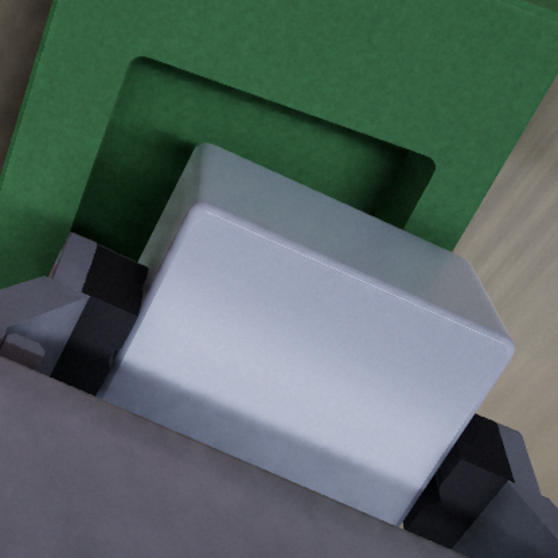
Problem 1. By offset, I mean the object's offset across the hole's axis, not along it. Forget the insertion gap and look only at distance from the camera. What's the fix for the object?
Move it toward the camera.
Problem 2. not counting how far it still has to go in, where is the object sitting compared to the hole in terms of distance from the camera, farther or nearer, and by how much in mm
farther, 15.3 mm
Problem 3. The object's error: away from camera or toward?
Away from the camera.
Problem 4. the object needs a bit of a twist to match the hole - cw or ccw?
ccw
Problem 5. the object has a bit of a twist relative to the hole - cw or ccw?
cw
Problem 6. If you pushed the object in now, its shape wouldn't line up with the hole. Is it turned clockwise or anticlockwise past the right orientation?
It's turned clockwise past it.
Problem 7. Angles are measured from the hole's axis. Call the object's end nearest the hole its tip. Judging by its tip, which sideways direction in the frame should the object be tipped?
Right
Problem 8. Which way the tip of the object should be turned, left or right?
It should be turned to the right.
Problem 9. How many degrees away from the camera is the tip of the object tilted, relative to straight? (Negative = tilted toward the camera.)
9.2°
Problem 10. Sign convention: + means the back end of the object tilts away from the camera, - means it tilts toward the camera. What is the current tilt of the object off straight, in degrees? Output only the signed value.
-9.2
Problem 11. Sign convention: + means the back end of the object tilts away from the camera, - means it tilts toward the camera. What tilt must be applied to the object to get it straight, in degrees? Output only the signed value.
+9.2
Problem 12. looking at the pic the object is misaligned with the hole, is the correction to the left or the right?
to the left
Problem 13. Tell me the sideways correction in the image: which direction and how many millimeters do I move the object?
Left, 8.0 mm
